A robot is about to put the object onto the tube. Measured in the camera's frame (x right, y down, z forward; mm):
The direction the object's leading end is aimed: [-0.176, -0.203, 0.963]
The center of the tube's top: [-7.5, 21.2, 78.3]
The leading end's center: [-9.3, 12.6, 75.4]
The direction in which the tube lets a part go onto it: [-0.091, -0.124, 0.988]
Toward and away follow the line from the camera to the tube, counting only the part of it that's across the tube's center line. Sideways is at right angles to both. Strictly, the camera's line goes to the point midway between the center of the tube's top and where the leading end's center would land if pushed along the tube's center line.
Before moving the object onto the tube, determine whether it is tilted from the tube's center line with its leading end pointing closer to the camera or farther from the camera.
Closer
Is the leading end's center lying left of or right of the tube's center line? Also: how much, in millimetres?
Left, 2.5 mm
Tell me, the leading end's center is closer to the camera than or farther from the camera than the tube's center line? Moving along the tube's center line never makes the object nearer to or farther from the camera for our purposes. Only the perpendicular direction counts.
Closer
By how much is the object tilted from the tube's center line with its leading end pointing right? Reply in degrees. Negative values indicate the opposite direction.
-5
